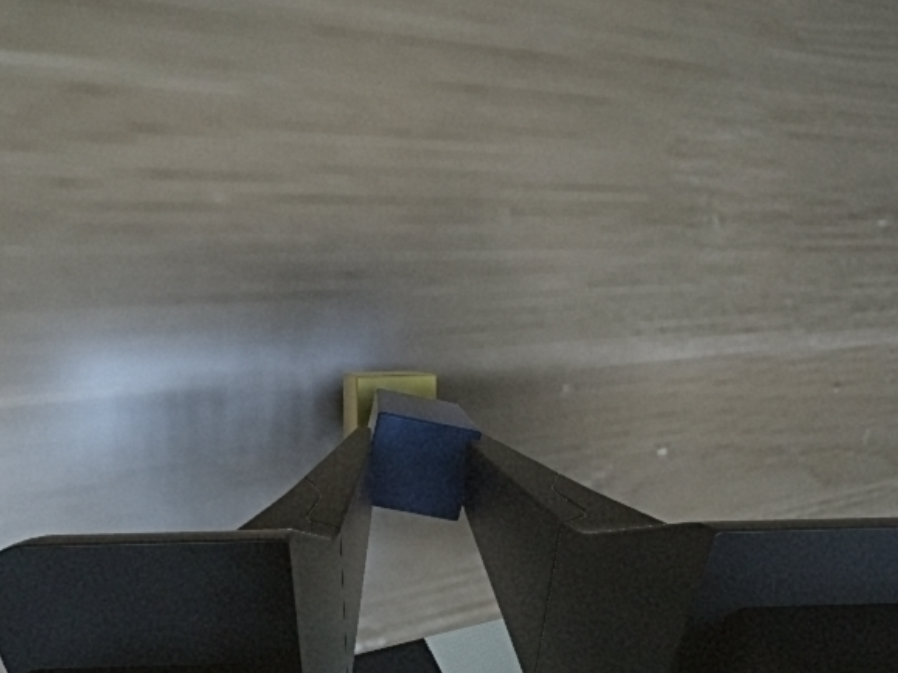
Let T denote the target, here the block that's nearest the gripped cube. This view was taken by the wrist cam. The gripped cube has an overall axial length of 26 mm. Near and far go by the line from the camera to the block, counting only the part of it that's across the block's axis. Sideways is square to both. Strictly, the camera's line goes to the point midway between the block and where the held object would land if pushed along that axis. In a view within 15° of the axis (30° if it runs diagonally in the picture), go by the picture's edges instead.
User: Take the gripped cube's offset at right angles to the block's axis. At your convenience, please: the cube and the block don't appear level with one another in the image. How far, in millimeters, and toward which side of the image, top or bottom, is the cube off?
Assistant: Toward the bottom, 3 mm
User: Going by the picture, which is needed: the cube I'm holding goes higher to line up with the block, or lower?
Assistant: higher
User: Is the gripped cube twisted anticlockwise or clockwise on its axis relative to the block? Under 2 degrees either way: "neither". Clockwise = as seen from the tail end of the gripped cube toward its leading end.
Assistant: Clockwise
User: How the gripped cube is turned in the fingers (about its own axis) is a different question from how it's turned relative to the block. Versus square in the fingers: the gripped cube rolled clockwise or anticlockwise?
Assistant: Clockwise
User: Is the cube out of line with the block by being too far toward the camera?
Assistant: No
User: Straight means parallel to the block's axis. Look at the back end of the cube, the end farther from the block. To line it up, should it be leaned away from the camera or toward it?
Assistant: Away
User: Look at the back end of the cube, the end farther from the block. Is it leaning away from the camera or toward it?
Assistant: Toward it
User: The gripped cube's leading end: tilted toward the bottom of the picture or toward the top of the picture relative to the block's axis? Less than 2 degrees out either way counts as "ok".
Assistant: Up
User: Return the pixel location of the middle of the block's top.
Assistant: (398, 416)
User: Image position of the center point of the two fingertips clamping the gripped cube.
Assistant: (407, 444)
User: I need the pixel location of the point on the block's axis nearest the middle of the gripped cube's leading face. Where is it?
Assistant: (405, 420)
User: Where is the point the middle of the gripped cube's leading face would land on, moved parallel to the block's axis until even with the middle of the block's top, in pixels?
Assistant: (401, 428)
